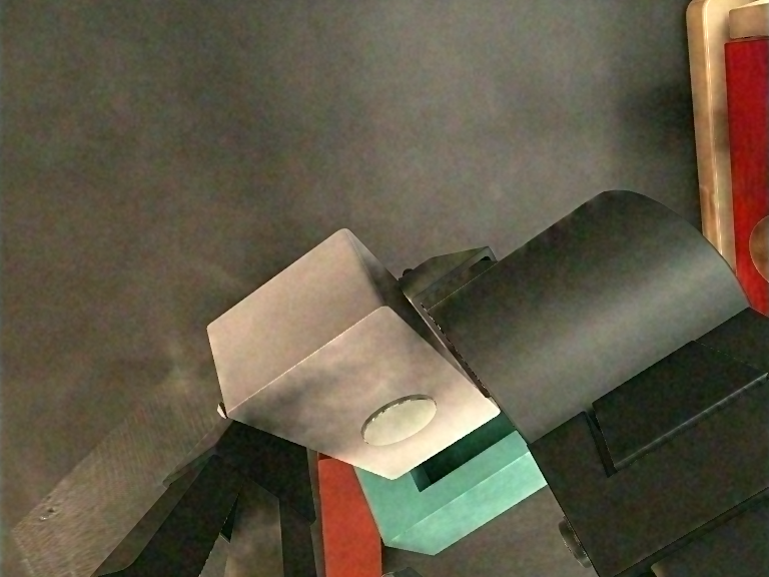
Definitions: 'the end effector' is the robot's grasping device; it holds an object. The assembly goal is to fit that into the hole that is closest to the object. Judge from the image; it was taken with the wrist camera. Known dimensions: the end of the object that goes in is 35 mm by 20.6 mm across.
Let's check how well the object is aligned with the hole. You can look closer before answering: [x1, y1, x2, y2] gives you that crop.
[150, 147, 580, 577]
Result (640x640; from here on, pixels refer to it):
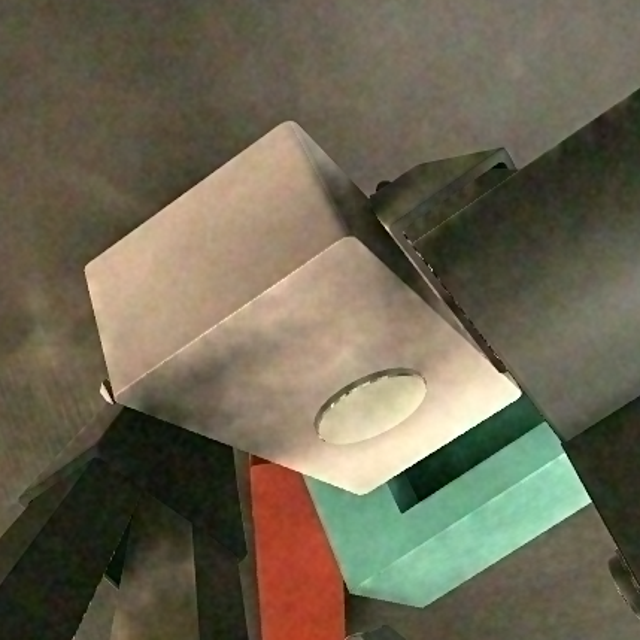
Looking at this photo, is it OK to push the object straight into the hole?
No. Move the object 1.9 mm to the left and 1.3 mm toward the top of the picture. Then slide it straight in.
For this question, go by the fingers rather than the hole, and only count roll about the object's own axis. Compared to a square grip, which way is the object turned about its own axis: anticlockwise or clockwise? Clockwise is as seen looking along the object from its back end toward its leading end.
Clockwise
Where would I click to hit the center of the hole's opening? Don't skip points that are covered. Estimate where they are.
(449, 422)
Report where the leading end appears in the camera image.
(417, 398)
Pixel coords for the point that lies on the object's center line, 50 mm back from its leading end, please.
(279, 304)
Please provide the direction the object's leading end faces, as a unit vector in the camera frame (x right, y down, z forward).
[0.45, 0.44, 0.78]
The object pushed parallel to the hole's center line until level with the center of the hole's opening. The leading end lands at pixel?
(458, 427)
